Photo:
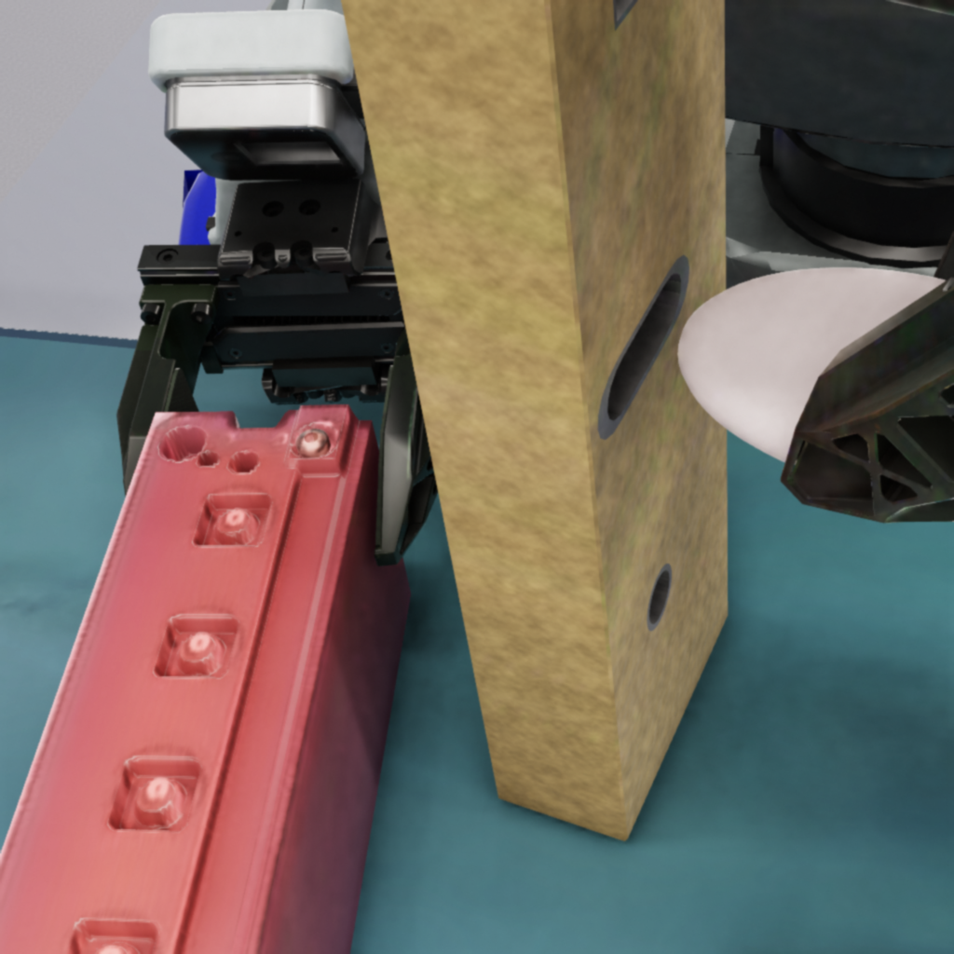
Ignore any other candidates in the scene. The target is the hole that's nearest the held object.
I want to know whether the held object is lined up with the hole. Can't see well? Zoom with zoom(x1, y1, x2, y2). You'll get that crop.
zoom(490, 120, 900, 530)
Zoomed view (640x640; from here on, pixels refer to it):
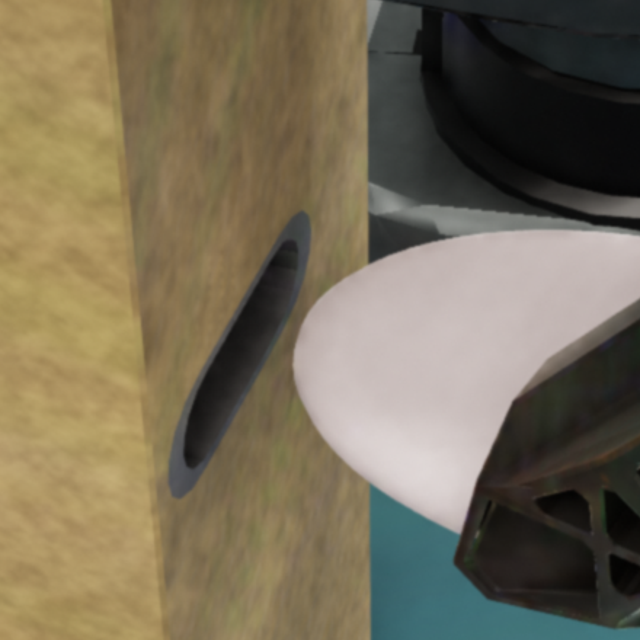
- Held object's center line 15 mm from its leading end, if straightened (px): [440, 334]
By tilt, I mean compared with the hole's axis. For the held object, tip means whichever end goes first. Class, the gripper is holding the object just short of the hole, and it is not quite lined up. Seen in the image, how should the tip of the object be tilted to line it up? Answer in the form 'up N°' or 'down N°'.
down 4.3°
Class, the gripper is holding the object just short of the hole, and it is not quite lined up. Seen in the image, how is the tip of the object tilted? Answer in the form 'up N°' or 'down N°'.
up 4.3°
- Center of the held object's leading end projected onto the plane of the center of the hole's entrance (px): [260, 299]
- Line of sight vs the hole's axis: 72.7°
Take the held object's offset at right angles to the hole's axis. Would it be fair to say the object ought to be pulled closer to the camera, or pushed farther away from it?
pulled
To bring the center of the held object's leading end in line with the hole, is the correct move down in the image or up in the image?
Down
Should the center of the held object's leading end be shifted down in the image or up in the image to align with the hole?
Down
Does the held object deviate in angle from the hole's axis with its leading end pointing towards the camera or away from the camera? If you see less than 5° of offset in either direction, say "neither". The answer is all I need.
Away
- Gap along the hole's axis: 6.8 mm
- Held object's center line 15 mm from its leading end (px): [429, 342]
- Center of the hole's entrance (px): [243, 350]
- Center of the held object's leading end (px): [315, 310]
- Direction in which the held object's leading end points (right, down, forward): [-0.78, -0.30, 0.55]
